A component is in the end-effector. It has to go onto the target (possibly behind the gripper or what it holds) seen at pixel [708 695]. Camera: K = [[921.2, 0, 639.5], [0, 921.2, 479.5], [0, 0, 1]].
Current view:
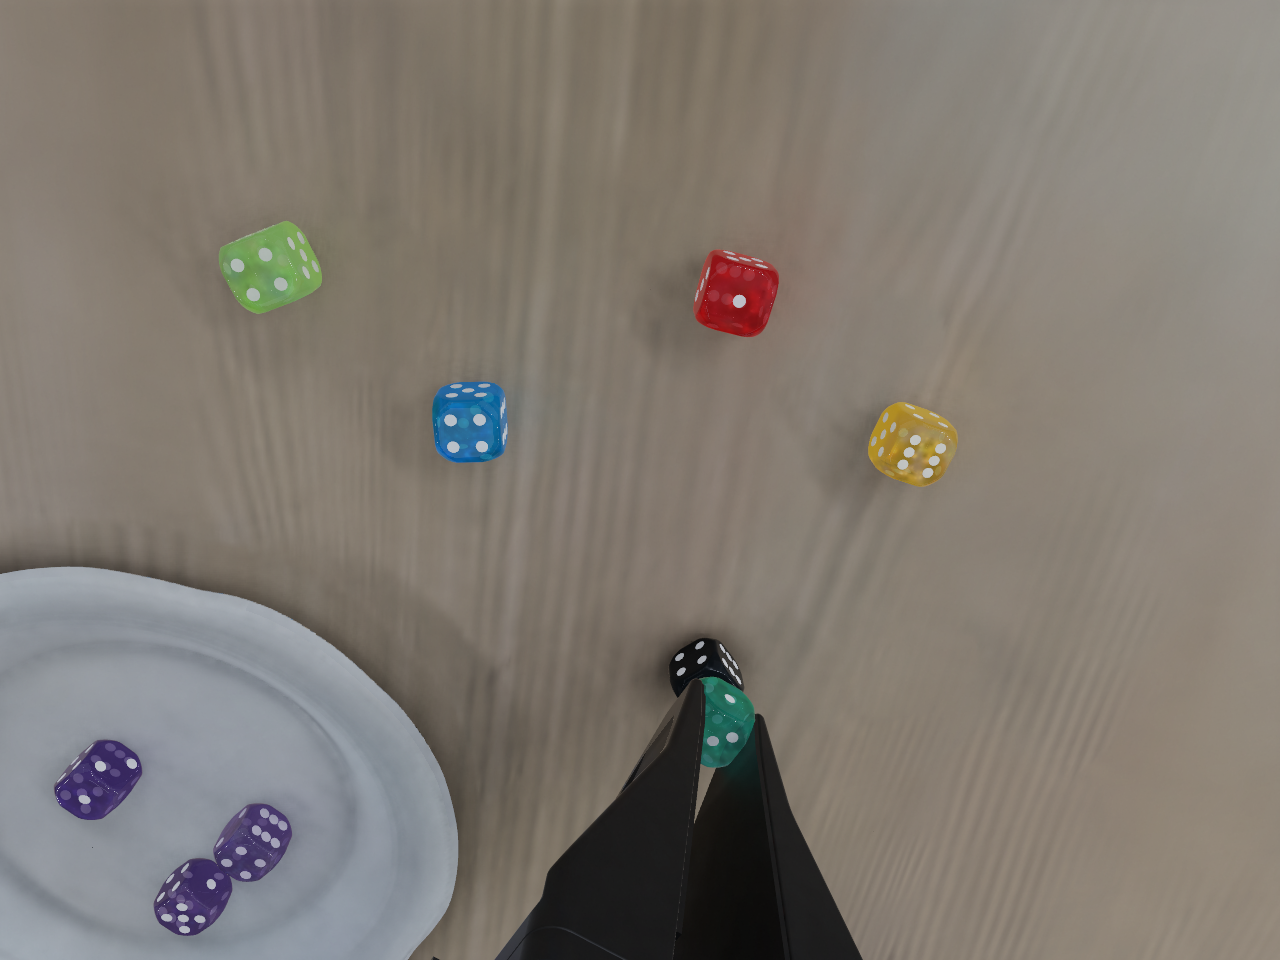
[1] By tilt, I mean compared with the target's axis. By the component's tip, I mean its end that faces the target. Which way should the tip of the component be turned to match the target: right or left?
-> Left

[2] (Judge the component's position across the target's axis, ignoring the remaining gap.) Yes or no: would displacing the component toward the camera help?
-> No

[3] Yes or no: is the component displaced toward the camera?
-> Yes

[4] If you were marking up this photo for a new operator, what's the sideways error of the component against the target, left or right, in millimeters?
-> Right, 0.6 mm

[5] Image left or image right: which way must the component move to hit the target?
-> Image left

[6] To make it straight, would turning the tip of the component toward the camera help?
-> Yes

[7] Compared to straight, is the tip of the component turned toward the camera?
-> No
